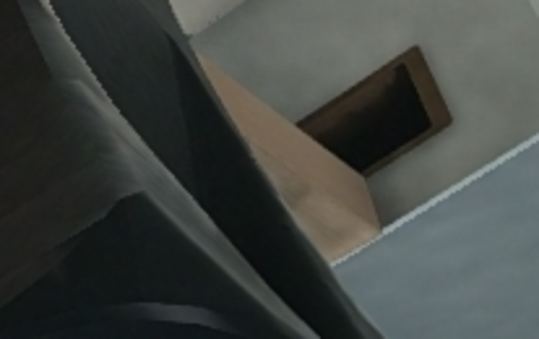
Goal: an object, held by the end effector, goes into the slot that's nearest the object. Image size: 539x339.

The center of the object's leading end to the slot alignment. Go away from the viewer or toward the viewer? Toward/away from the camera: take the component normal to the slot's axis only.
away
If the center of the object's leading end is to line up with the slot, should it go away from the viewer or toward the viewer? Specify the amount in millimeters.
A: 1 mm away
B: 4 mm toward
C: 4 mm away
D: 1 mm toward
C
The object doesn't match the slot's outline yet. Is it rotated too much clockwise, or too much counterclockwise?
It's rotated too much clockwise.
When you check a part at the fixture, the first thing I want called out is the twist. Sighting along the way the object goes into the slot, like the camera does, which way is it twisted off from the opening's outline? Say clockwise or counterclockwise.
clockwise
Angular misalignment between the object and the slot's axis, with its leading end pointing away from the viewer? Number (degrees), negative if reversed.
0
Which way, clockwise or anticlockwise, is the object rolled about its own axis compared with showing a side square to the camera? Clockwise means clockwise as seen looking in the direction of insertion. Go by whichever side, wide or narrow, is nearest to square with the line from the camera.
clockwise
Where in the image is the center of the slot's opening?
x=340, y=143
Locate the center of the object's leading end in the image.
x=302, y=246
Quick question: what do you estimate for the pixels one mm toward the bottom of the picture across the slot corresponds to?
9.5
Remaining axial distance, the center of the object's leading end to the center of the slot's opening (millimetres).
1 mm
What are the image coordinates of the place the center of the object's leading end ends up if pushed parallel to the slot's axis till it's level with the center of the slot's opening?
x=306, y=248
